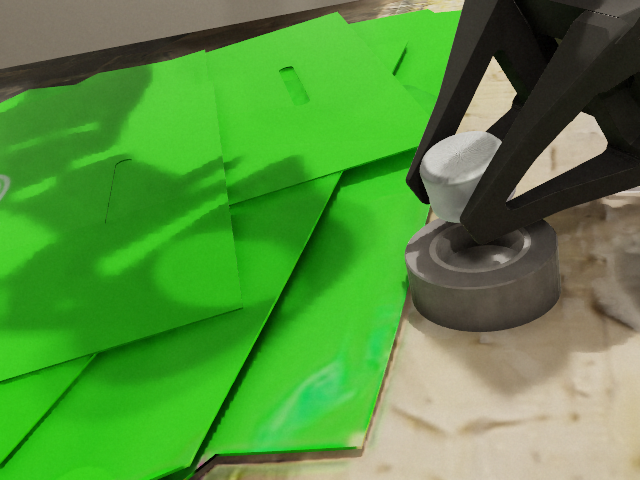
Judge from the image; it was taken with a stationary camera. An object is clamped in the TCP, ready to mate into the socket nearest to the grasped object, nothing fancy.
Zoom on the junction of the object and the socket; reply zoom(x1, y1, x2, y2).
zoom(370, 100, 570, 300)
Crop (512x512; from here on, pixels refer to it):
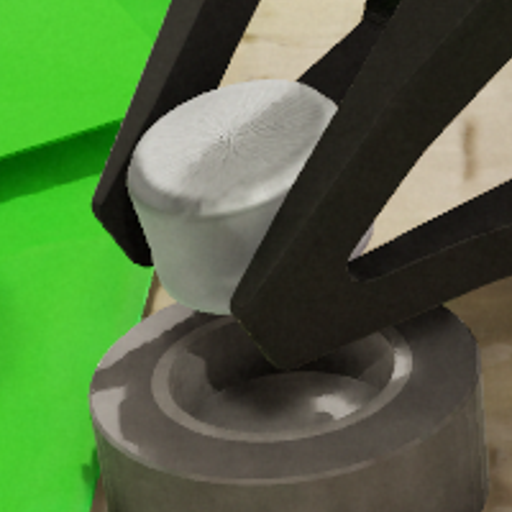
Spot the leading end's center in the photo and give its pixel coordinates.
(264, 241)
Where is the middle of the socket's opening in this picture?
(279, 369)
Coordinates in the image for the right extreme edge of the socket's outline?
(395, 355)
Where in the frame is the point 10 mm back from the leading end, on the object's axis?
(245, 186)
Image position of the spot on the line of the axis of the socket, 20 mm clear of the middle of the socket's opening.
(264, 248)
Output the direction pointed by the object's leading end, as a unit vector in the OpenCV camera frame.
[0.37, 0.74, 0.55]
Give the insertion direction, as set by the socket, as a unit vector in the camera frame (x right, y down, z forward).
[0.20, 0.85, 0.49]
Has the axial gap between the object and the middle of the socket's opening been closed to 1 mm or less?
No
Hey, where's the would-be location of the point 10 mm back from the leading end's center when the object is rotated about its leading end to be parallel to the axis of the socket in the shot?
(256, 179)
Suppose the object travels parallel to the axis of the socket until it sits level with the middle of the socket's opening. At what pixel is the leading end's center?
(278, 352)
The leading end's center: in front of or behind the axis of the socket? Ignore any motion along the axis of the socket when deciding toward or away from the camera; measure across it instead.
Behind
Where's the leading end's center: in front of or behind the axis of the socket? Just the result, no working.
Behind
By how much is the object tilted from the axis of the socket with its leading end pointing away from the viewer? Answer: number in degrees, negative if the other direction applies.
7
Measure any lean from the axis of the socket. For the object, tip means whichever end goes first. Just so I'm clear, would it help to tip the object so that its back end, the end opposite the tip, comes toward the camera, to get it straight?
No
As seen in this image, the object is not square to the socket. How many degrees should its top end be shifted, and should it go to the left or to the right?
9 degrees, to the right
